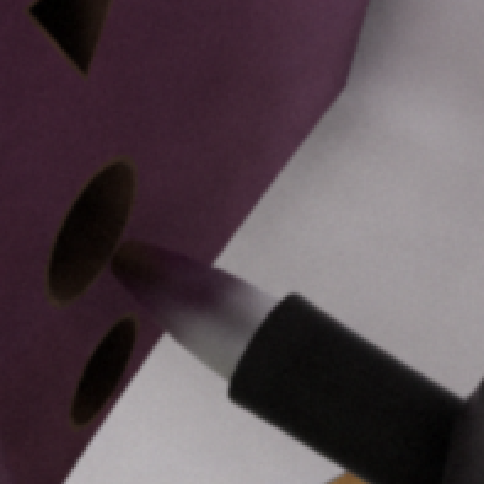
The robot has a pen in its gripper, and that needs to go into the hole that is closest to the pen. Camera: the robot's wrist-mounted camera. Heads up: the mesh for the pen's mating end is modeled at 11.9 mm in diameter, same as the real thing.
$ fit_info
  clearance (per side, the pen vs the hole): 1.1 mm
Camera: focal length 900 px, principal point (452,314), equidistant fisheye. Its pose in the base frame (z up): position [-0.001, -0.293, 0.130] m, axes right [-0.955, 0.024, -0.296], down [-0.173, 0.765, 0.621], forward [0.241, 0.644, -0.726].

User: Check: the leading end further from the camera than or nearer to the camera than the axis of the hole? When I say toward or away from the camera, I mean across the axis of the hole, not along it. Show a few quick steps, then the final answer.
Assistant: Leading end at (120,254), hole at (92,232)
Gap along the axis ≈ 1.7 mm
Pushed straight in, it lands at (106,246)
Its miss has a component of 18.3 px further from the camera
Scale that way ≈ 3.76 px/mm
Offset = 18.3 / 3.76 = 4.9 mm
Answer: Further
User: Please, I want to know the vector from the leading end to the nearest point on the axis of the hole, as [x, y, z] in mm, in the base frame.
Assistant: [-1.5, -3.8, 2.7]
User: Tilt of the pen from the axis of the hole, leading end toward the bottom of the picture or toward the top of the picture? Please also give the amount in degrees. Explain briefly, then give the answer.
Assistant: Leading end at (120,254)
30 mm back along its center line: (381,420)
If it were straight, that would be at (396,394)
The difference has a component of 29.3 px toward the bottom of the picture
At about 10.82 px/mm, that's 29.3 / 10.82 = 2.7 mm
Its rear end leans asin(2.7 / 30) = 5° that way, so its leading end points toward the top of the picture
Answer: Up, 5°
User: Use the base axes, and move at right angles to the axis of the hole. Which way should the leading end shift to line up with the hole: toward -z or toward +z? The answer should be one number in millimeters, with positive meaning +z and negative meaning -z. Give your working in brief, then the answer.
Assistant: Move toward the bottom of the picture ≈ -0.6 mm, along [0.24, 0.60, 0.76]
Move further from the camera ≈ -4.9 mm, along [0.28, 0.71, -0.65]
z: -0.6 × 0.76 + -4.9 × -0.65 = 2.7 mm
Answer: 2.7
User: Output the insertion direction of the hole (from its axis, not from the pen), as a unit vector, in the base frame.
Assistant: [0.93, -0.37, 0.00]
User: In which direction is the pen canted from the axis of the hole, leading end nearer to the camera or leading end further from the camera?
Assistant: Further
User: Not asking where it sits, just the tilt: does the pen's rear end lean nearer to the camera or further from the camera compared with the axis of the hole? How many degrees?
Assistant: Nearer, 3°
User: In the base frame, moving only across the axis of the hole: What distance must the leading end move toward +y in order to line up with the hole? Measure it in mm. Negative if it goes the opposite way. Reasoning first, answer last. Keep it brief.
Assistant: Move toward the bottom of the picture ≈ -0.6 mm, along [0.24, 0.60, 0.76]
Move further from the camera ≈ -4.9 mm, along [0.28, 0.71, -0.65]
y: -0.6 × 0.6 + -4.9 × 0.71 = -3.8 mm
Answer: -3.8
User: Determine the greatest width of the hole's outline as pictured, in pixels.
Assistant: 153 px
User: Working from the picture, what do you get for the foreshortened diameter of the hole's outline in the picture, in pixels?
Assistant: 56 px
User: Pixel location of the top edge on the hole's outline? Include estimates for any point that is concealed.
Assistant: (128,164)
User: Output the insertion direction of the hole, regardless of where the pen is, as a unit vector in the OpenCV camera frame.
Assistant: [-0.90, -0.44, -0.01]
